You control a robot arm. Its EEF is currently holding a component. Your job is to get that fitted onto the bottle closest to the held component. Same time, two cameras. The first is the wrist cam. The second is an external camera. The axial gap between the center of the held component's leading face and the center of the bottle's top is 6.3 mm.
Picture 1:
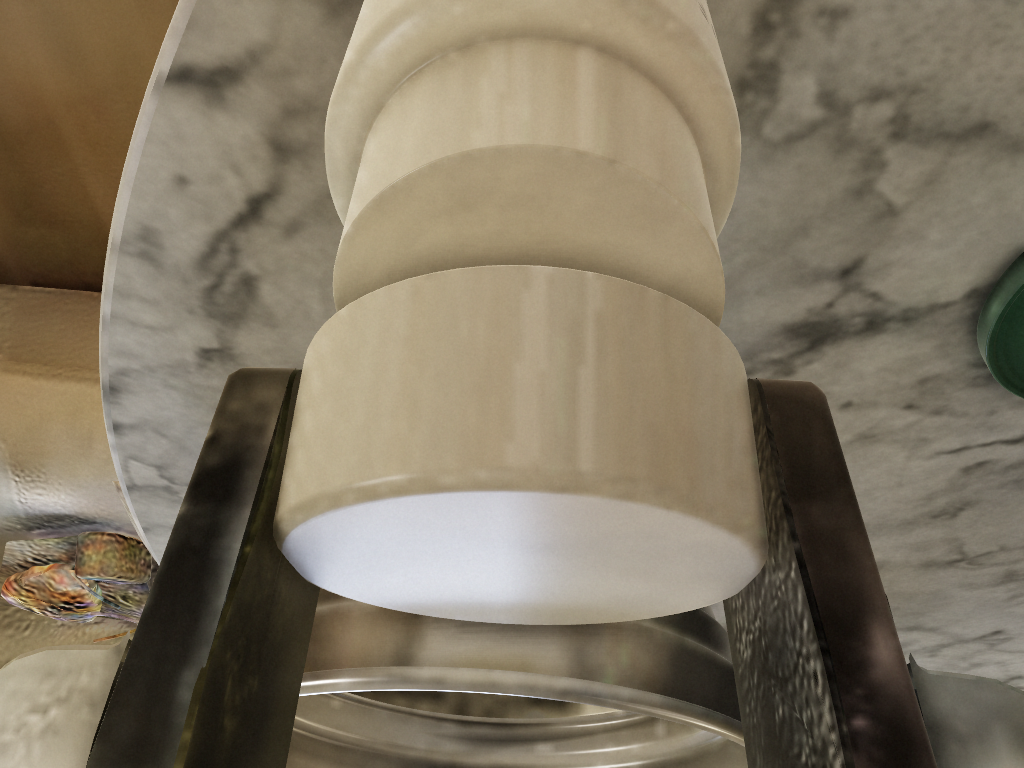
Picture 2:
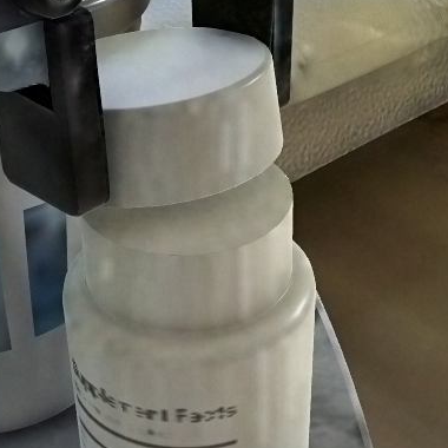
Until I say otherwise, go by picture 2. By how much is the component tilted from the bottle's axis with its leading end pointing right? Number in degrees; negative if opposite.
+7

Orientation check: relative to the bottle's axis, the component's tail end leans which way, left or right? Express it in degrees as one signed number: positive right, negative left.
-7

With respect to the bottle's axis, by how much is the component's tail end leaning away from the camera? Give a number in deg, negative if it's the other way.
+7

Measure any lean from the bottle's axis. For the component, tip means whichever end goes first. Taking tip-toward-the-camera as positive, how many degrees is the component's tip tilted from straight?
7 degrees

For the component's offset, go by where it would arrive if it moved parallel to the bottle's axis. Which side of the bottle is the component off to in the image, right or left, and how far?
Left, 3.8 mm

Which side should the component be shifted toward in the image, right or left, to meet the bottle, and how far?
Right, 3.8 mm

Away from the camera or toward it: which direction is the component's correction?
Toward the camera.

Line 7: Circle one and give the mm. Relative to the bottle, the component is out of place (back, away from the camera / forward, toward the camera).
Back, away from the camera, 4.3 mm
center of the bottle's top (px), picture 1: (528, 319)
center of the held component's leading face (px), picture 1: (524, 400)
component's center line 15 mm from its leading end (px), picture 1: (521, 538)
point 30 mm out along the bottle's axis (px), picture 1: (520, 590)
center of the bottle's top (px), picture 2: (186, 191)
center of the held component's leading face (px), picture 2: (165, 153)
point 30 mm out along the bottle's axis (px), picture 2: (182, 52)
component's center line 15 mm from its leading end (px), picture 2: (152, 82)
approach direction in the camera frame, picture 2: [-0.07, 0.85, 0.52]
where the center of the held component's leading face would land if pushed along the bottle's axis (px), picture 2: (166, 180)
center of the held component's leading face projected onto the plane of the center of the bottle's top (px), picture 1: (526, 355)
